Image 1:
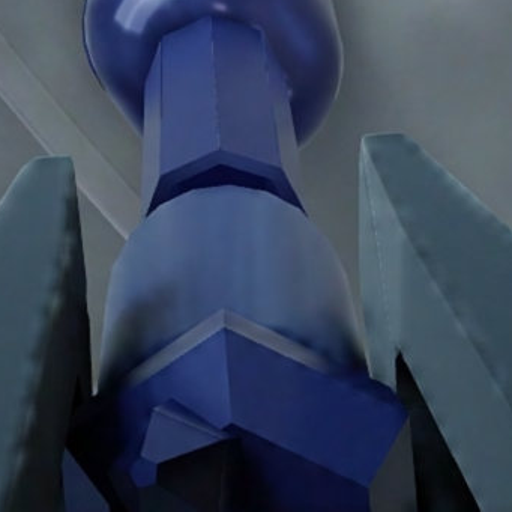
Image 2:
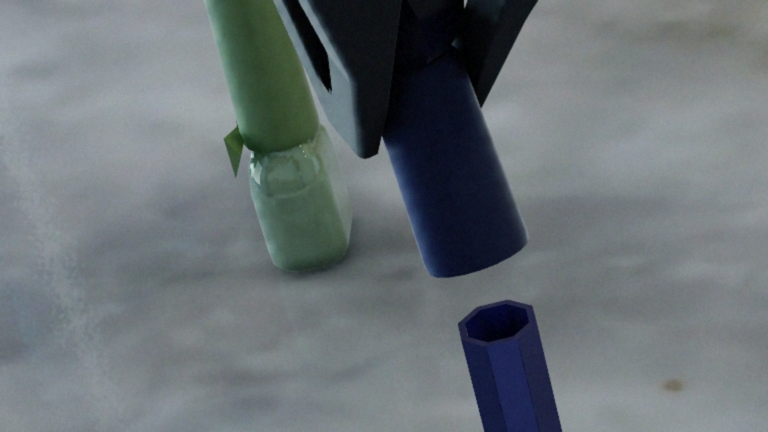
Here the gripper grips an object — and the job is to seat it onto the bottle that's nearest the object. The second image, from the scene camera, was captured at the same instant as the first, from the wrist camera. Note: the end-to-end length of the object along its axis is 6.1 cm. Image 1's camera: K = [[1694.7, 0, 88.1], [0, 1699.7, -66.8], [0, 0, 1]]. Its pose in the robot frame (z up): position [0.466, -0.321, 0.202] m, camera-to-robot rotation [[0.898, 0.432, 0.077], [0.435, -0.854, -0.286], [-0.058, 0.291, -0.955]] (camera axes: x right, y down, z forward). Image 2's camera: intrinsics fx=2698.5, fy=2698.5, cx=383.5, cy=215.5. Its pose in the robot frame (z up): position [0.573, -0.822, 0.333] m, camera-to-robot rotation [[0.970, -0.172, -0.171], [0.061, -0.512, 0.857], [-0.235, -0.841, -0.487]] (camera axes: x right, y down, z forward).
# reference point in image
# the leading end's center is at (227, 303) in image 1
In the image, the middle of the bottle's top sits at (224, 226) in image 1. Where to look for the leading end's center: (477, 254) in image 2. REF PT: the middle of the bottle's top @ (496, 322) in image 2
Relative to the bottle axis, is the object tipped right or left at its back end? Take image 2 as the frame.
Left
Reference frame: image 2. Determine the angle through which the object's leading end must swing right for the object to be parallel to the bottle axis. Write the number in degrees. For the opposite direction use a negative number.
-5
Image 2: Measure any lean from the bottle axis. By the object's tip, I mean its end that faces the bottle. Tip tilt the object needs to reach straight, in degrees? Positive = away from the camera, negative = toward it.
+14°
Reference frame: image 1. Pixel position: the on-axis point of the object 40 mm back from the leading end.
(238, 469)
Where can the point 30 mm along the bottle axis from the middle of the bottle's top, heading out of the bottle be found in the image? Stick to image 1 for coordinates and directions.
(232, 403)
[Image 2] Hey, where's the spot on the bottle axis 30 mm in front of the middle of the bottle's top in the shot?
(462, 190)
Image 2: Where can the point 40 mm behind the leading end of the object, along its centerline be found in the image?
(409, 61)
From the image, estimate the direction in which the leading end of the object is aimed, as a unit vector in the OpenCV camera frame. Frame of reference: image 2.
[0.33, 0.91, 0.26]
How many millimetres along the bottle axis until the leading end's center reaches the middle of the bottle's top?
15.4 mm
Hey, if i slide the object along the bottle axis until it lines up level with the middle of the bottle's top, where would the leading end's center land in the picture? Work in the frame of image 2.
(495, 321)
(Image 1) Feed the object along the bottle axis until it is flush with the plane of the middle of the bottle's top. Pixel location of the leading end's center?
(224, 221)
